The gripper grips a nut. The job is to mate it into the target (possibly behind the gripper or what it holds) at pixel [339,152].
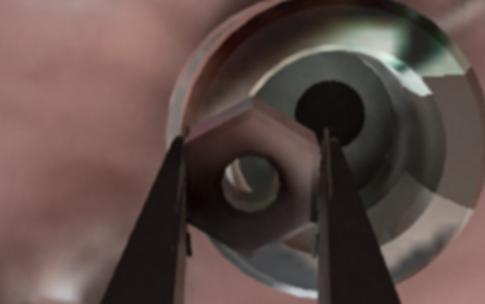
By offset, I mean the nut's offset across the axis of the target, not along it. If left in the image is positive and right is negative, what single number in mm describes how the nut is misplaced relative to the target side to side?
+11 mm
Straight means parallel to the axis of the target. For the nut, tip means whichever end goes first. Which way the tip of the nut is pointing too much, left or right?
It points too much to the right.
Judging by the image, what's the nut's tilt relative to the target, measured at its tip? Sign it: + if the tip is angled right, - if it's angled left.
5°
